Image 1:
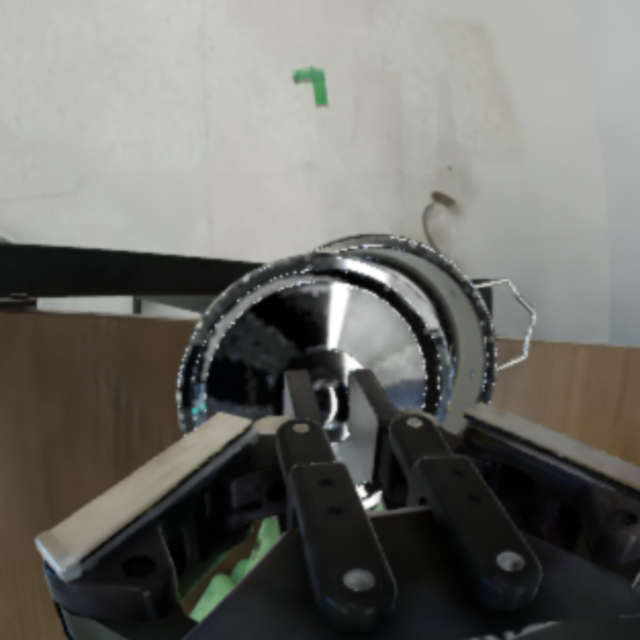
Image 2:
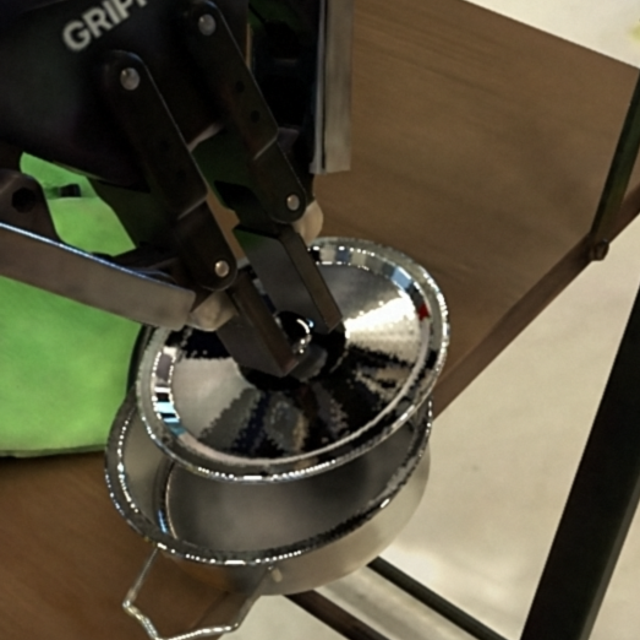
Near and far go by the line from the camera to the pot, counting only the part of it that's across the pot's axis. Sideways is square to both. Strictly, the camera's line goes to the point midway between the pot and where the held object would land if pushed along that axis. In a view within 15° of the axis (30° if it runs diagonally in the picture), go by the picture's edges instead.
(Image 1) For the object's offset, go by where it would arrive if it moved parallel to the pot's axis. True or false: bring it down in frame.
False

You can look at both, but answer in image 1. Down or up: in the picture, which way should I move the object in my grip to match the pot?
up

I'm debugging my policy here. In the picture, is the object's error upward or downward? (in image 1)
Downward

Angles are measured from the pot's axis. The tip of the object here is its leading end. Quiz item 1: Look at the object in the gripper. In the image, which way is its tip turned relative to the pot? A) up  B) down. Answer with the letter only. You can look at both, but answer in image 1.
A

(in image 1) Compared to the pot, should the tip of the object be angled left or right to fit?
Right.

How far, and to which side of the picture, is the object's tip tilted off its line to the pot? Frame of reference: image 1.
3° to the left

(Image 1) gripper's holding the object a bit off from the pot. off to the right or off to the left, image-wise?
to the left
